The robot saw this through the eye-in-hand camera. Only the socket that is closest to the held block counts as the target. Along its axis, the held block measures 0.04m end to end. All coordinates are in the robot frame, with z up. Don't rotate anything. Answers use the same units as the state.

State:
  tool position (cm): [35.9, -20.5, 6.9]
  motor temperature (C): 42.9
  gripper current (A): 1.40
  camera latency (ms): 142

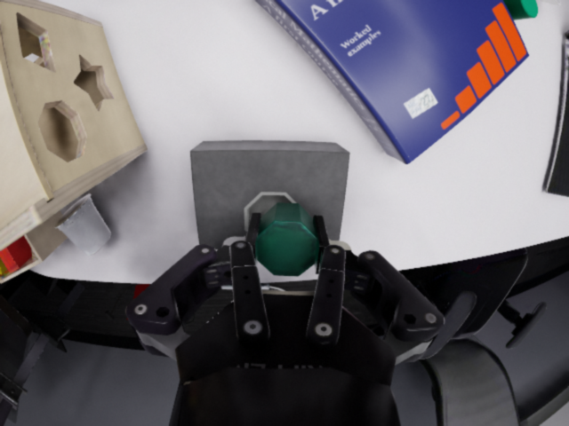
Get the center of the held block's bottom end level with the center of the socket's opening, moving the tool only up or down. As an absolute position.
[35.9, -20.5, 6.2]

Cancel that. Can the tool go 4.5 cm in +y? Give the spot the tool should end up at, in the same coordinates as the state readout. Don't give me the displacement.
[35.9, -16.0, 6.9]
